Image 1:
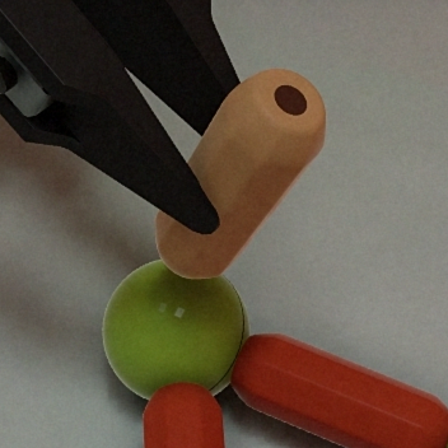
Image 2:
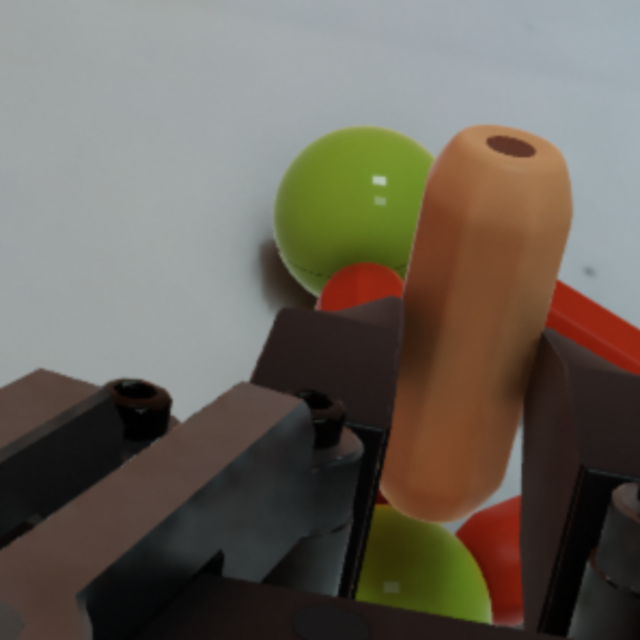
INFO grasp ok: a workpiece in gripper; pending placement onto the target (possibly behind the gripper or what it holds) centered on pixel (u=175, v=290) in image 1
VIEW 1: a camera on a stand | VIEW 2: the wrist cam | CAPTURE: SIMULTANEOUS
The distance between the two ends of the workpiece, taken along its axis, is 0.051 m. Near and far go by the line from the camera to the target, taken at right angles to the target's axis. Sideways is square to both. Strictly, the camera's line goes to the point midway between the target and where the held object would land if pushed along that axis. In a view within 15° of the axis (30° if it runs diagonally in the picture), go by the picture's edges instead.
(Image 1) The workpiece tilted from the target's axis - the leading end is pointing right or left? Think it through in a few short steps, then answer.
Leading end at (186, 252)
50 mm back along its center line: (289, 101)
If it were straight, that would be at (184, 67)
The difference has a component of 104.1 px right
At about 6.08 px/mm, that's 104.1 / 6.08 = 17.1 mm
Its top leans asin(17.1 / 50) = 20° that way, so its leading end points left
Answer: left

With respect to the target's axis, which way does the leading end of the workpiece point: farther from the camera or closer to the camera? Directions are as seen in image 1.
farther
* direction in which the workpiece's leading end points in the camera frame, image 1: [-0.39, 0.37, 0.85]
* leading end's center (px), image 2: (429, 495)
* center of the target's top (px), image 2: (408, 564)
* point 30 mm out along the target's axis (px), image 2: (478, 441)
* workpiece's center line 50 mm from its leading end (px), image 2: (510, 150)
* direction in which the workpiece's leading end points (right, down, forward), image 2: [-0.22, 0.87, 0.44]
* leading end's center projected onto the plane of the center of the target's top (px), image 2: (399, 548)
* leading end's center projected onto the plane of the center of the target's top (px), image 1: (187, 290)

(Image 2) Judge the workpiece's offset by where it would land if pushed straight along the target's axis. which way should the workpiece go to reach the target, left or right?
right

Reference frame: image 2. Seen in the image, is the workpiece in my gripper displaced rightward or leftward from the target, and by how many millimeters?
Leftward, 2.1 mm
